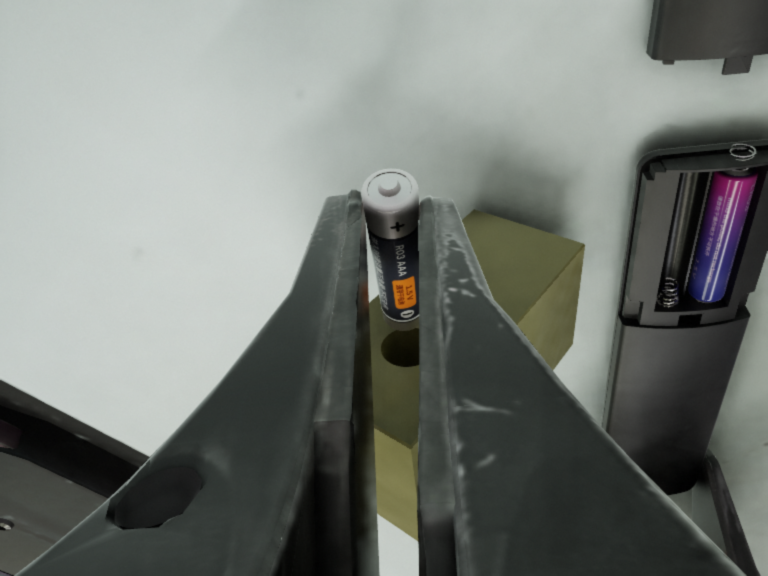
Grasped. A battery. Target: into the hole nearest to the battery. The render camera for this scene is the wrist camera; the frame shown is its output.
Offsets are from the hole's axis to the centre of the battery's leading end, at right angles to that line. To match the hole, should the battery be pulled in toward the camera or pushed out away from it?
Pulled in
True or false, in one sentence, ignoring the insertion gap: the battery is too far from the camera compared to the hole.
True, it is too far from the camera.
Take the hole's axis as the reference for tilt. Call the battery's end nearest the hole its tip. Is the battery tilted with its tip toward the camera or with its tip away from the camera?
It's tilted 17° with its tip away from the camera.
